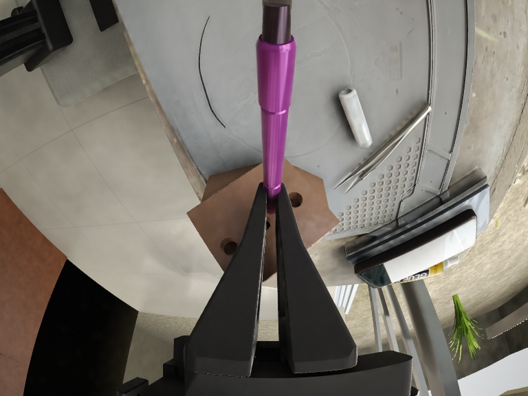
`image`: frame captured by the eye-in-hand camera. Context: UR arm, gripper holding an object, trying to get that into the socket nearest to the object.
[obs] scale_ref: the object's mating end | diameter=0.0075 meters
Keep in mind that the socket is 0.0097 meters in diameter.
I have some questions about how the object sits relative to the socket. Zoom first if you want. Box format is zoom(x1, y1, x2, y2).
zoom(220, 170, 320, 270)
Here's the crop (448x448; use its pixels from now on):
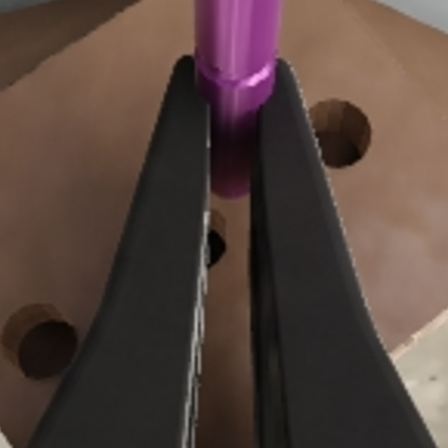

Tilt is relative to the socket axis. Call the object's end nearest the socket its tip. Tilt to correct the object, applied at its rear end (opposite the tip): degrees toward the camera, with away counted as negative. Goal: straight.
3.3°

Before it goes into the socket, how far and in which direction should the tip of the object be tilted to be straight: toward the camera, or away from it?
3.3° away from the camera

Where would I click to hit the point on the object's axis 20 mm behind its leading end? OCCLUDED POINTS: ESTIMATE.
(233, 104)

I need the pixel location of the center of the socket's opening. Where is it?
(190, 235)

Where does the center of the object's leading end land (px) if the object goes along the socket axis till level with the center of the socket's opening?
(230, 204)

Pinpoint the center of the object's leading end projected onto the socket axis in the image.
(187, 210)

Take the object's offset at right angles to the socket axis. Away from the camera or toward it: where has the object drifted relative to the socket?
Away from it

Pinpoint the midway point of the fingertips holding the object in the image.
(232, 79)

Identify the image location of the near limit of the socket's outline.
(192, 273)

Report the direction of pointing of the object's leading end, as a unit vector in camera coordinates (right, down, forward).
[0.02, 0.41, 0.91]

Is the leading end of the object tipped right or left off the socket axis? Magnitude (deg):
left, 0.9°

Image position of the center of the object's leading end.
(231, 177)
